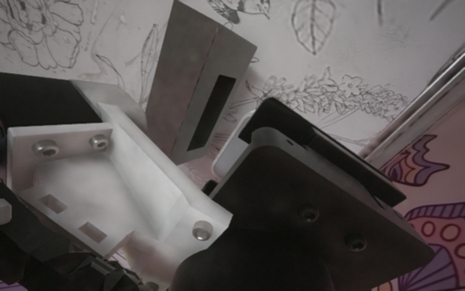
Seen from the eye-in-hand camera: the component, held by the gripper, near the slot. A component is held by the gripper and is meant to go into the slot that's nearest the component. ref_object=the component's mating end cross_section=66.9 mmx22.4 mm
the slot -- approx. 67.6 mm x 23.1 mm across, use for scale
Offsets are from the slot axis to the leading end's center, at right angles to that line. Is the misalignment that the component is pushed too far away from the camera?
Yes

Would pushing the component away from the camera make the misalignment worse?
Yes

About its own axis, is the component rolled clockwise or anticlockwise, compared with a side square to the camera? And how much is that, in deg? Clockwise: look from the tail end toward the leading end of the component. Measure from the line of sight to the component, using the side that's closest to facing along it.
26° anticlockwise

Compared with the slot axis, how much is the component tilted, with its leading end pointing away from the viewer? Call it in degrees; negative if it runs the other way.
-13

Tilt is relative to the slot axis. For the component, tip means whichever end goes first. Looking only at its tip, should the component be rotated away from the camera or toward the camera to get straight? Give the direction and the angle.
Away from the camera, 13°

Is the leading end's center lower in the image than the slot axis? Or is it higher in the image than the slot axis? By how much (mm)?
3.8 mm lower

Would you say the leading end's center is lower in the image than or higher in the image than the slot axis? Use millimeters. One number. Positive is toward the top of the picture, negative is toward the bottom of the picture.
-3.8

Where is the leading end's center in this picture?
[230, 139]

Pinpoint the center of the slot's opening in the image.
[210, 116]

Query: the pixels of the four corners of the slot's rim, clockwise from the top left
[219, 74], [237, 78], [204, 146], [186, 151]

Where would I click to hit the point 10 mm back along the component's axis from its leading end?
[239, 146]

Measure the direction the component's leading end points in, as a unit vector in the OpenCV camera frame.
[-0.78, -0.61, 0.12]

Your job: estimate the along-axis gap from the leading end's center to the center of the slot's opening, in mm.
18.0

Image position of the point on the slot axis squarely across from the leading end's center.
[226, 129]

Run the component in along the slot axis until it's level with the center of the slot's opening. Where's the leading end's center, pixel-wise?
[216, 127]
